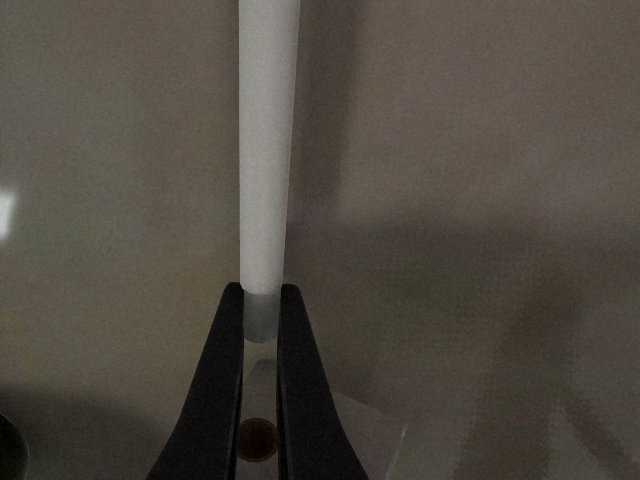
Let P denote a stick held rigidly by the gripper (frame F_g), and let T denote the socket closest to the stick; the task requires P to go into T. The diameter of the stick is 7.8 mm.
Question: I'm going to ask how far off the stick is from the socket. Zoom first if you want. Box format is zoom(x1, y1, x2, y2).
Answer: zoom(30, 120, 390, 480)
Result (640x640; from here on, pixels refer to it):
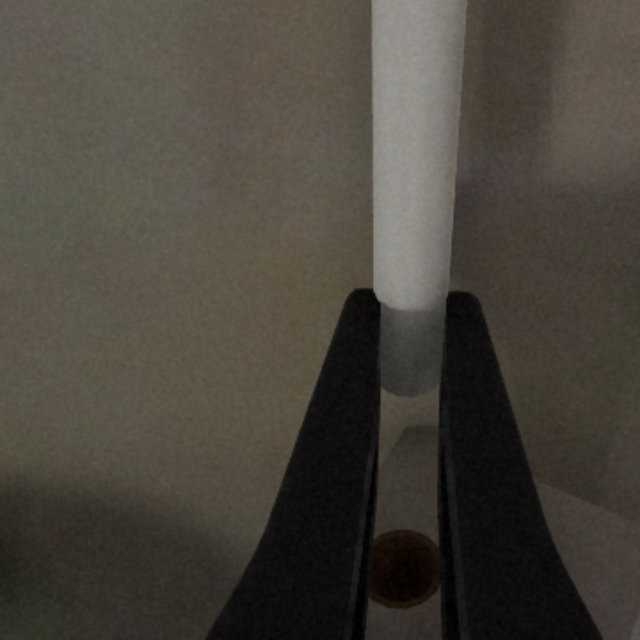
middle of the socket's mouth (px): [401, 568]
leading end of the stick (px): [408, 373]
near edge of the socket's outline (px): [400, 602]
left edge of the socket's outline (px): [364, 568]
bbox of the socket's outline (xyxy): [364, 535, 437, 602]
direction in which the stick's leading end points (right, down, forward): [-0.08, 0.72, 0.69]
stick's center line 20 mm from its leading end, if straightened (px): [410, 251]
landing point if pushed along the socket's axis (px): [406, 546]
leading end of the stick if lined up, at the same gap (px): [402, 395]
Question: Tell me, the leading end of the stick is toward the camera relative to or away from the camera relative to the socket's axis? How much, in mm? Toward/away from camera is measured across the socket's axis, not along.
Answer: 3.2 mm away
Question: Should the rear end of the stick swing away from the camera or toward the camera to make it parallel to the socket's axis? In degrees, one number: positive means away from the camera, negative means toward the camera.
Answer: 0
